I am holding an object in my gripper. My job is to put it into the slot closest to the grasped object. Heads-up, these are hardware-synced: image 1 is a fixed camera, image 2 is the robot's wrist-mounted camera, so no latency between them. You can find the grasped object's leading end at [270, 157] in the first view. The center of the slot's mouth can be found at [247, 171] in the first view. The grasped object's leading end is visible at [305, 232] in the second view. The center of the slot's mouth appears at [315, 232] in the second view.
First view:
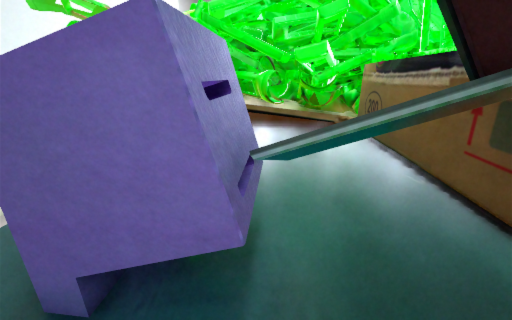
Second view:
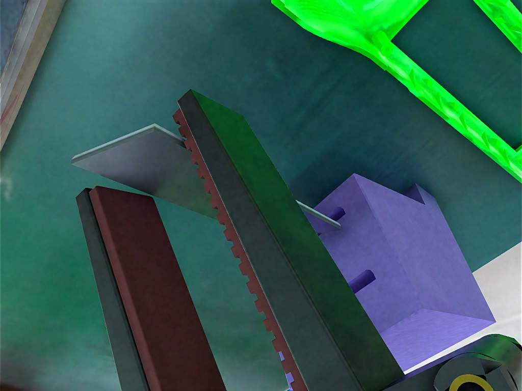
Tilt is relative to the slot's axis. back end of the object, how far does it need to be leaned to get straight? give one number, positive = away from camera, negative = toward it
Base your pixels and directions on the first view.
+12°
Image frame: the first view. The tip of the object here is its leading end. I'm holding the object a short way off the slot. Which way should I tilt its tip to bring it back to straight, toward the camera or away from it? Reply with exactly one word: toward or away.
toward
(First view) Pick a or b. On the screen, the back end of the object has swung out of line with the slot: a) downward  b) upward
b
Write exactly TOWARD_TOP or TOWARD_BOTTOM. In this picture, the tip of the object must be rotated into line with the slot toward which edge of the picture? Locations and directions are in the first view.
TOWARD_TOP
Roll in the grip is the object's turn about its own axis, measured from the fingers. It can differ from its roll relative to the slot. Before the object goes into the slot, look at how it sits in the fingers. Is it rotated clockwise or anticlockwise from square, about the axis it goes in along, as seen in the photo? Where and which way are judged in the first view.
It's rotated clockwise from square.
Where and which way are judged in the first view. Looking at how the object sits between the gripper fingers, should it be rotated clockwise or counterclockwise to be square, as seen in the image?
Counterclockwise
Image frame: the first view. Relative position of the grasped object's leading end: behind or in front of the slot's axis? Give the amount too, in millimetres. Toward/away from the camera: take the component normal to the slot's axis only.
In front, 3.1 mm
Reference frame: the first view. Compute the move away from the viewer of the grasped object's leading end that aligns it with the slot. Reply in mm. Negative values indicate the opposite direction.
3.1
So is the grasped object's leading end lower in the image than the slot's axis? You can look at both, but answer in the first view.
No
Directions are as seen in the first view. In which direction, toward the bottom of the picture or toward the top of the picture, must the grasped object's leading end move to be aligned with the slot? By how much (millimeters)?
Down, 2.9 mm
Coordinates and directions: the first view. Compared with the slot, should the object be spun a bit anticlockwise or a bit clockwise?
anticlockwise
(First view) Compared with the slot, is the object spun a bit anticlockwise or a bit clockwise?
clockwise
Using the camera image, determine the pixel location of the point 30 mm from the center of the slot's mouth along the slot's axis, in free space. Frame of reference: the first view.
[333, 150]
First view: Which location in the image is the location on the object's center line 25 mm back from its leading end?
[346, 134]
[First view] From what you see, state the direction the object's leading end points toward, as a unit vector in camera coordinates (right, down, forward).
[-0.88, 0.26, 0.39]
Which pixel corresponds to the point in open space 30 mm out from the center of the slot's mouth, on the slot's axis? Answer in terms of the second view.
[261, 216]
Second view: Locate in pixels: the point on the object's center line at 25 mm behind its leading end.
[269, 216]
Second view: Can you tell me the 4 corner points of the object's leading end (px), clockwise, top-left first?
[272, 234], [340, 222], [341, 229], [272, 241]
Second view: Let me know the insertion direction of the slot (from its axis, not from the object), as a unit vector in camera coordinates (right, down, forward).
[0.74, 0.25, 0.62]
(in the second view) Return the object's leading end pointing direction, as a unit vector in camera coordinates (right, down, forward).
[0.58, 0.29, 0.76]
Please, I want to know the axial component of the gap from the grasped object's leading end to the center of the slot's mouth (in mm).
9.5 mm
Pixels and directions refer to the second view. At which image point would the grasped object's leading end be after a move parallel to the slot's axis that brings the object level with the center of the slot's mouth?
[321, 237]
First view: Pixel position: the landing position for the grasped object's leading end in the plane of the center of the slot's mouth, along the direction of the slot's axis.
[243, 163]
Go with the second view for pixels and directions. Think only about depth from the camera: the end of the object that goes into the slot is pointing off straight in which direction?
Away from the camera
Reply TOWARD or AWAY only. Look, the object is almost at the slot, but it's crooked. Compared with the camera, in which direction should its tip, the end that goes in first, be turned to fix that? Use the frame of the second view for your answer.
TOWARD
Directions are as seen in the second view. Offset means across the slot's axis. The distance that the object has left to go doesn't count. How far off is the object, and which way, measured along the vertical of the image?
1.1 mm toward the bottom
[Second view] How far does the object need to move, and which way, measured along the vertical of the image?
1.1 mm toward the top
